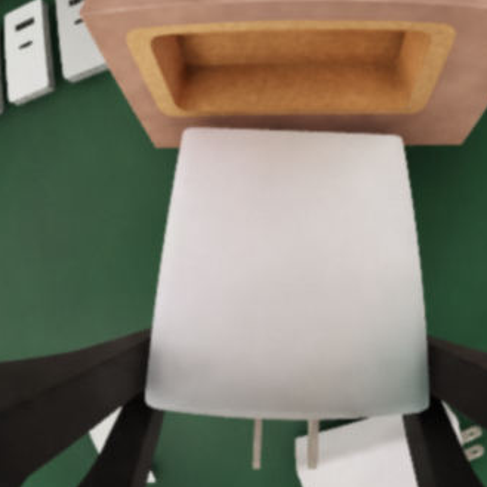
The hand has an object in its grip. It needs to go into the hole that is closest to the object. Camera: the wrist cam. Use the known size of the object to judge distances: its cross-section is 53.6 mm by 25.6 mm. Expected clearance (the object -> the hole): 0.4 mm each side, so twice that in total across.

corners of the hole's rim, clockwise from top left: (145, 36), (435, 31), (406, 108), (178, 111)
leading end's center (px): (291, 159)
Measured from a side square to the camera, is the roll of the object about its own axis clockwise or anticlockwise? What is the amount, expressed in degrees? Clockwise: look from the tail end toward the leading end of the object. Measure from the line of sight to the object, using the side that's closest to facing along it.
clockwise, 3°
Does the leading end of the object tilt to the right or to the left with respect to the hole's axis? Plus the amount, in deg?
right, 1°
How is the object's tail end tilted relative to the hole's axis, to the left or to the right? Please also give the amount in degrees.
left, 1°
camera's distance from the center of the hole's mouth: 8.4 cm
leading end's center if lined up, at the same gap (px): (291, 94)
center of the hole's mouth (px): (291, 74)
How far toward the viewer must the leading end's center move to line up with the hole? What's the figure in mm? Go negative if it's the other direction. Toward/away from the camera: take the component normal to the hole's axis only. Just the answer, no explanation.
28.5
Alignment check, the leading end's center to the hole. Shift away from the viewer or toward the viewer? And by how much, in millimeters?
toward, 28.5 mm
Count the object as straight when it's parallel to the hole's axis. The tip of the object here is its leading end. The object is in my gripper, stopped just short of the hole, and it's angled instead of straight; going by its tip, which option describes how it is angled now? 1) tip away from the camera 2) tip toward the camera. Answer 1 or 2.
1
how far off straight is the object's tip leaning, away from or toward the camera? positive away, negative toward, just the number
+5°
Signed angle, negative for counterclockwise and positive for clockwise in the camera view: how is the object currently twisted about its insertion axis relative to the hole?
4°
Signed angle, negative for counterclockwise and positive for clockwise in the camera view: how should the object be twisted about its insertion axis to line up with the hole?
-4°
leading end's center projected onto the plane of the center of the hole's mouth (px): (291, 141)
